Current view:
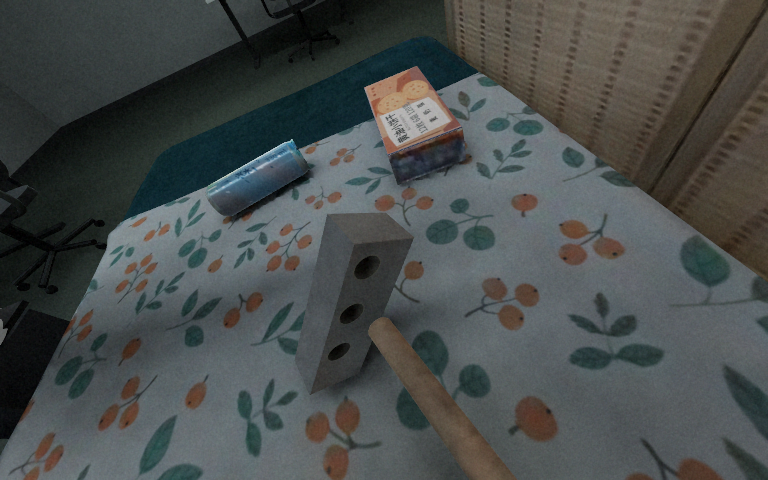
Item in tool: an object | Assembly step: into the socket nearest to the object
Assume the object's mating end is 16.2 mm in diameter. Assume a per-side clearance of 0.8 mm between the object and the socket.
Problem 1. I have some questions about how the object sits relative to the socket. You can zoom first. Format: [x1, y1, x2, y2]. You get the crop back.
[280, 270, 430, 420]
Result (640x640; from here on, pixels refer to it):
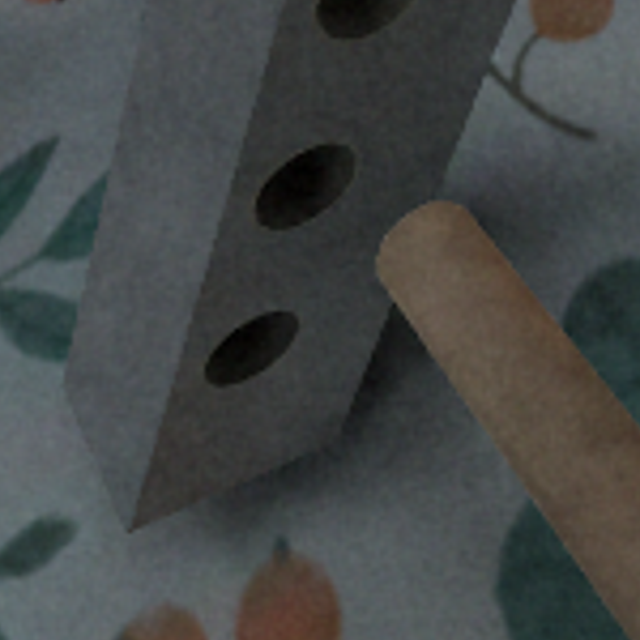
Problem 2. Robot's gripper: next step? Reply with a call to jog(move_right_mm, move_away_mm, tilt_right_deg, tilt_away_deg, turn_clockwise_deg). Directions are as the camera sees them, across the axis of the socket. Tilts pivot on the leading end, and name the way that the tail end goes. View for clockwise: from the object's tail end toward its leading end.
jog(-9.1, -2.9, 0, 1, 0)
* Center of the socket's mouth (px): [306, 187]
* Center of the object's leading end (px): [410, 226]
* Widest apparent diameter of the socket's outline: 118 px
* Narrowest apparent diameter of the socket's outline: 61 px
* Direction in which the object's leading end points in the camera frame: [-0.56, -0.53, 0.64]
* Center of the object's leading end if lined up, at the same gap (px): [355, 258]
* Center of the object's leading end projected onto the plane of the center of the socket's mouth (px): [360, 158]
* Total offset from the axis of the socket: 9.6 mm
